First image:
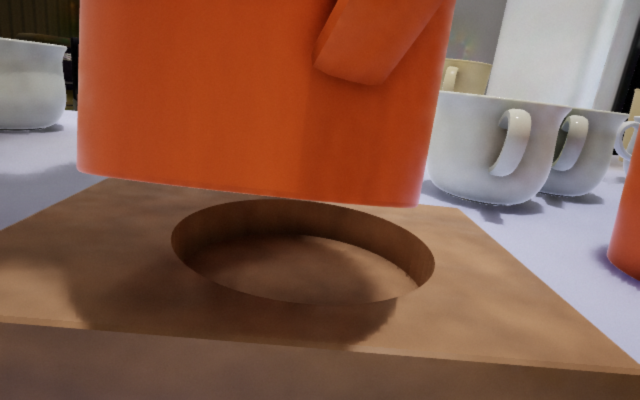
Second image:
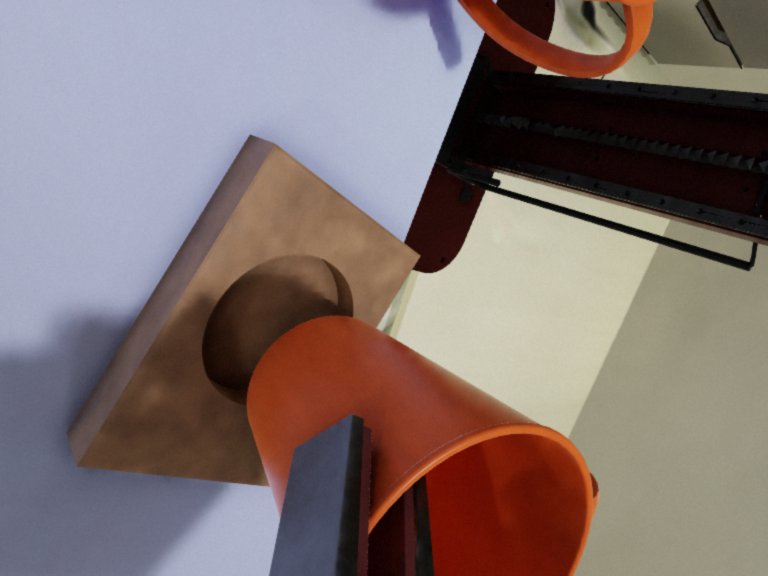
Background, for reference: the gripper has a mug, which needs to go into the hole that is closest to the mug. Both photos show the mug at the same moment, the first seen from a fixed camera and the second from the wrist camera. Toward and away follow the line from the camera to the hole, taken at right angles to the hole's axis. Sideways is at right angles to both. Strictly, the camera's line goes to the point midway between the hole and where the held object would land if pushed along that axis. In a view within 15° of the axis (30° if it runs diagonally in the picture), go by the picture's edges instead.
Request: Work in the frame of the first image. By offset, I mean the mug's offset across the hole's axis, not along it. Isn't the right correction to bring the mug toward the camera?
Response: No
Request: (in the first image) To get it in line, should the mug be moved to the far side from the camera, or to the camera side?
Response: To the far side from the camera, 21 mm.
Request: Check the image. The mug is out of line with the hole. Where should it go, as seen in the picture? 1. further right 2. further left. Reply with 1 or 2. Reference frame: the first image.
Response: 1
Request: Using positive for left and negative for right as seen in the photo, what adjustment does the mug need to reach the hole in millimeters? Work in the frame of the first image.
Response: -13 mm
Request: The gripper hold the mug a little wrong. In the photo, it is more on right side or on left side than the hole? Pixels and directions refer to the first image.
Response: Left side
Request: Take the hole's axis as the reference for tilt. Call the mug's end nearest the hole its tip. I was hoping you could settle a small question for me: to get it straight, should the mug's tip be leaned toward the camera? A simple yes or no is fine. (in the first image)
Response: No
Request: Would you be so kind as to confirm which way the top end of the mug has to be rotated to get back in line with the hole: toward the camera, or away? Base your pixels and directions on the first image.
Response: Toward
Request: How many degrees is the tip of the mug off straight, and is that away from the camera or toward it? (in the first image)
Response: 14.3°, toward the camera
